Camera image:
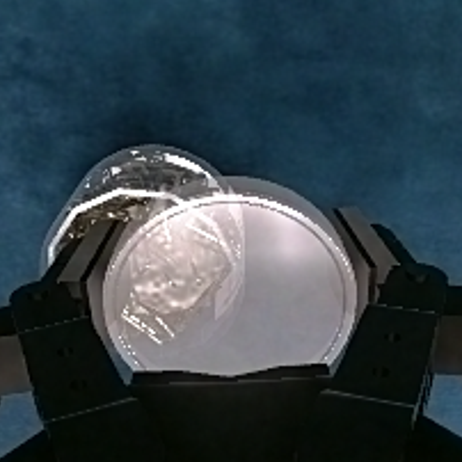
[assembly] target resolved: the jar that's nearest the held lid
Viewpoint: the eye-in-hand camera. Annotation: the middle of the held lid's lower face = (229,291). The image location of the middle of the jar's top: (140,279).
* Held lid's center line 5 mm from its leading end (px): (229,302)
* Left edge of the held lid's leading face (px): (108,274)
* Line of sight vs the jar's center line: 30°
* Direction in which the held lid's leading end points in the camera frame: [0.03, -0.35, 0.94]
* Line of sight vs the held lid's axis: 29°
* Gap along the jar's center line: 0.013 m
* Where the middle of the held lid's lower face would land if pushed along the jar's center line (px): (229,265)
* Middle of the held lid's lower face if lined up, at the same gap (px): (133,306)
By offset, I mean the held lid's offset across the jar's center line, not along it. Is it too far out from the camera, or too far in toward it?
Too far in toward the camera, 8 mm.
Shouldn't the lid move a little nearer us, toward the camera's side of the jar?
No
